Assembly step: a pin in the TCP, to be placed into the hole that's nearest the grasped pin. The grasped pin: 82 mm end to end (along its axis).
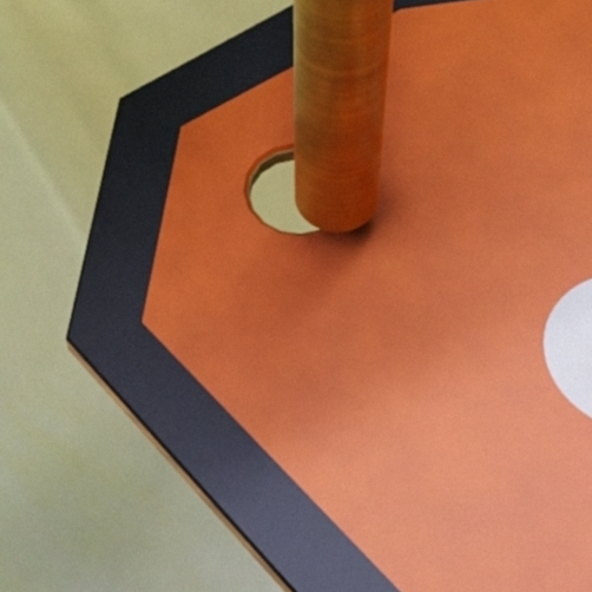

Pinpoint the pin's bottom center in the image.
(335, 203)
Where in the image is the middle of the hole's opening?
(297, 188)
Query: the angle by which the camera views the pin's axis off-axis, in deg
30.0
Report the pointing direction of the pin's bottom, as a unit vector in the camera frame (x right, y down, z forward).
[0.15, 0.53, 0.83]
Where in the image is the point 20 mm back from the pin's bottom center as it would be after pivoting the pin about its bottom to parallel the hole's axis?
(341, 90)
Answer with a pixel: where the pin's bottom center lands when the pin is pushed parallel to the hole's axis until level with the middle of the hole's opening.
(335, 215)
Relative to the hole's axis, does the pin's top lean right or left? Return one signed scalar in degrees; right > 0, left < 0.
-0.4
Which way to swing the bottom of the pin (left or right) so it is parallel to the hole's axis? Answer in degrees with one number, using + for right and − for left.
-0.4
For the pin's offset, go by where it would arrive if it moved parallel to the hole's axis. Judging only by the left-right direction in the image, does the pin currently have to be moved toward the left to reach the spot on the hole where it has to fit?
Yes
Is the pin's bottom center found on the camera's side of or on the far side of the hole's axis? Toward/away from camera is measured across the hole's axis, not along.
Camera's side
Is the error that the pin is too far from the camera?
No
